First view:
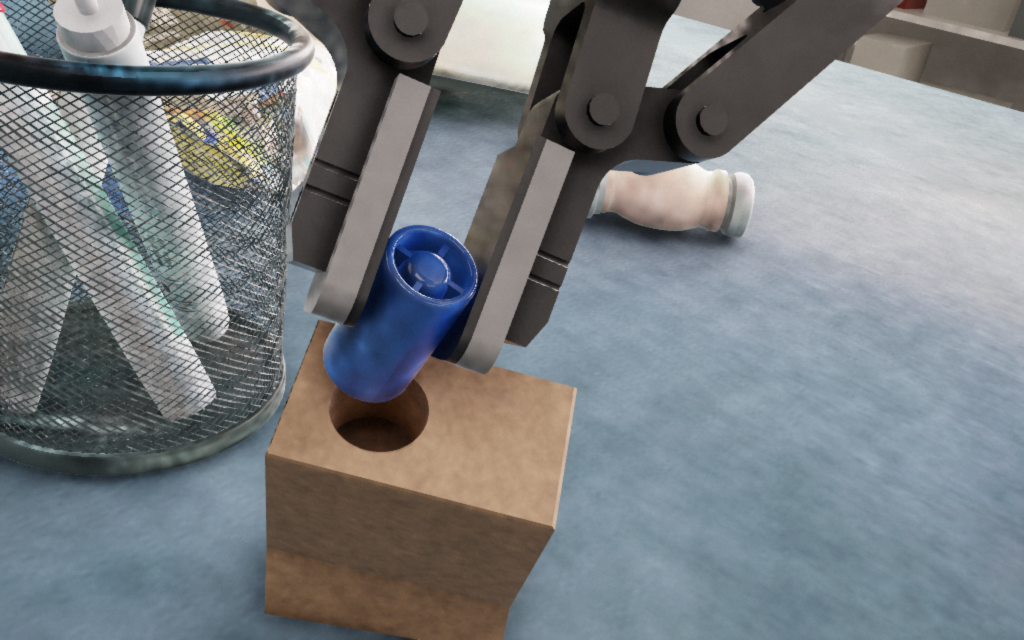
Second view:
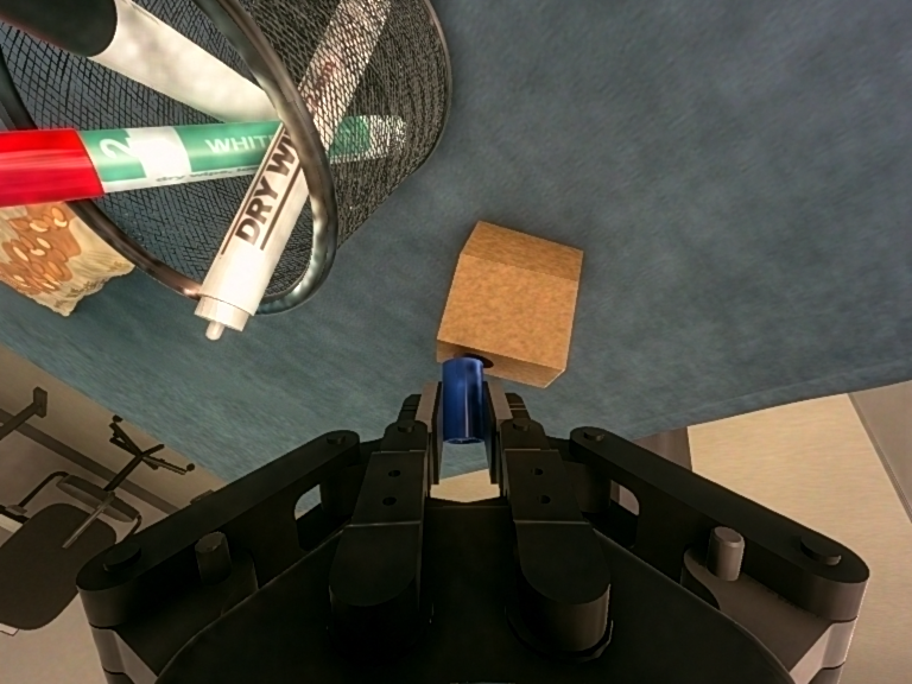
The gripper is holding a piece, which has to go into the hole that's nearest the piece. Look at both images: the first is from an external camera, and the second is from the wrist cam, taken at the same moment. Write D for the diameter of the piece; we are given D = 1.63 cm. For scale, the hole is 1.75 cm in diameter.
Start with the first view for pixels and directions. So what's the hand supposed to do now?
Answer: Tilt the piece's tail end 15° to the left, pivoting on its leading end. Move the piece 3.3 mm to the right and 6.2 mm nearer to the camera. Then guide it straight in.
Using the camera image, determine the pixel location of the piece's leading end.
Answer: (367, 362)
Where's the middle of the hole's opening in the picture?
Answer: (379, 407)
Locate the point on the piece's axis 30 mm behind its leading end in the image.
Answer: (432, 265)
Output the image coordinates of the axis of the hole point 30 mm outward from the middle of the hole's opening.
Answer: (397, 304)
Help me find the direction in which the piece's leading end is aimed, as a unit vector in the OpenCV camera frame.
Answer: [-0.44, 0.52, 0.73]
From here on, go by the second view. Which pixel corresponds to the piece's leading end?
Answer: (462, 364)
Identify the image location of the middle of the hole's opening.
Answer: (473, 360)
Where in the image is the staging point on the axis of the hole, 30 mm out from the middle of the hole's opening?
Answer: (456, 432)
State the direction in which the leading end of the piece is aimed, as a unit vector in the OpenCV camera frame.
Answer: [-0.02, -0.93, 0.36]
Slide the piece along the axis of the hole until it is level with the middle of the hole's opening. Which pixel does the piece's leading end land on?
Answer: (464, 354)
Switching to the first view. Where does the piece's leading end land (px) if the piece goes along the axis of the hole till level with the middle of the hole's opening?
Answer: (365, 375)
